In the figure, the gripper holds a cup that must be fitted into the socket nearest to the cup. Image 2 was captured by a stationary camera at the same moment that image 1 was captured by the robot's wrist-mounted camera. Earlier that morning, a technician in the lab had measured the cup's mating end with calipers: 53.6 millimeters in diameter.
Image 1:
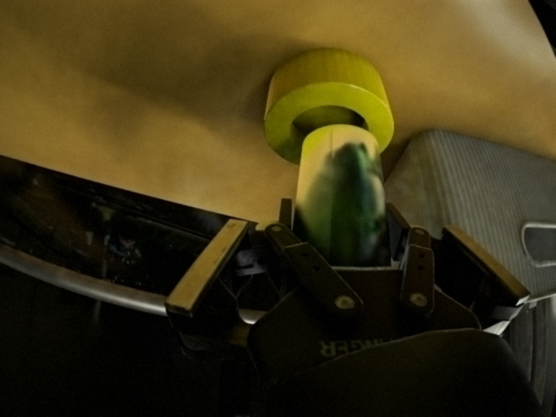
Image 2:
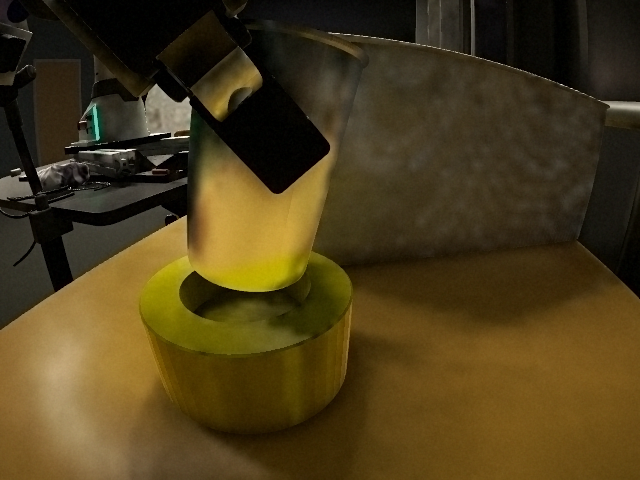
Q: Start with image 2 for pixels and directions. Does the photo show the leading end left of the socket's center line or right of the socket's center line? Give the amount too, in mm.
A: right, 1.5 mm
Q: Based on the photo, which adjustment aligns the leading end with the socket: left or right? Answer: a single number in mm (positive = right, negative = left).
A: -1.5
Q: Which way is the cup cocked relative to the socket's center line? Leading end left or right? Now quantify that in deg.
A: left, 10°
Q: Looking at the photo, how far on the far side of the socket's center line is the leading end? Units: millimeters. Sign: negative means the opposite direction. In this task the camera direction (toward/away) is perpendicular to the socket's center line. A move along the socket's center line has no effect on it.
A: +7.7
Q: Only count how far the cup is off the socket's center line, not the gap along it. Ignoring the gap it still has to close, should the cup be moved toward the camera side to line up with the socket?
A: Yes
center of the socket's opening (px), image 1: [329, 135]
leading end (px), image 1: [340, 142]
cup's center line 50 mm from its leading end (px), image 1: [340, 213]
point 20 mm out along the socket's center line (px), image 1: [330, 158]
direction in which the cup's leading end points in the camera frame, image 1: [0.07, -0.97, 0.25]
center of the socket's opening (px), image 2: [244, 283]
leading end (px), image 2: [246, 265]
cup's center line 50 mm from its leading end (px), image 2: [262, 149]
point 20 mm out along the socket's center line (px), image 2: [240, 239]
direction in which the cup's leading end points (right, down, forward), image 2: [-0.19, 0.92, 0.33]
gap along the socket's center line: 4.7 mm
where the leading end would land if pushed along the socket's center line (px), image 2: [246, 274]
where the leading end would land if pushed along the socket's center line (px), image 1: [339, 137]
